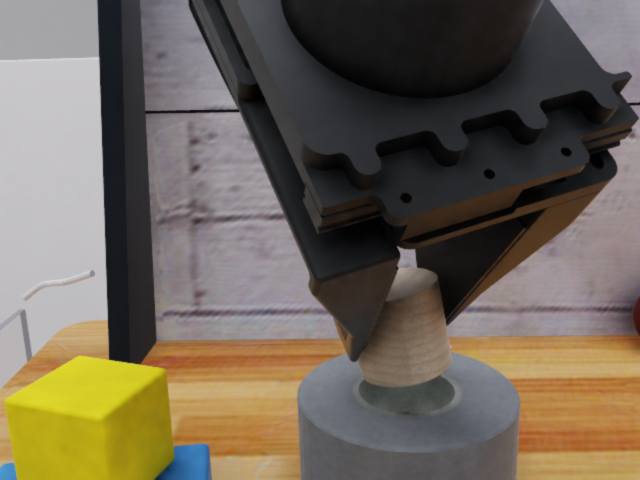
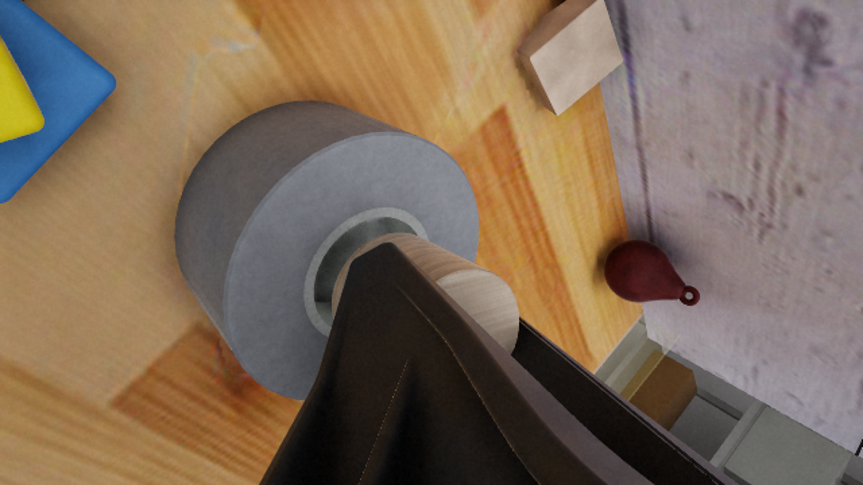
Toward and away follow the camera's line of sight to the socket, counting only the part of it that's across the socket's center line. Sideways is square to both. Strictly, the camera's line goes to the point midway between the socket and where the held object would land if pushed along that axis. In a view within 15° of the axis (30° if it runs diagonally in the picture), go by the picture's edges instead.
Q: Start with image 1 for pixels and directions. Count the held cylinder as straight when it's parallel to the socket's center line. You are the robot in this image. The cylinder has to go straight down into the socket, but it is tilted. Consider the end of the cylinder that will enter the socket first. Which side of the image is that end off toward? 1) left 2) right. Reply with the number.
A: 2
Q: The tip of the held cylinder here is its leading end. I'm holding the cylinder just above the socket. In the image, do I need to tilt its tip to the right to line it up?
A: No
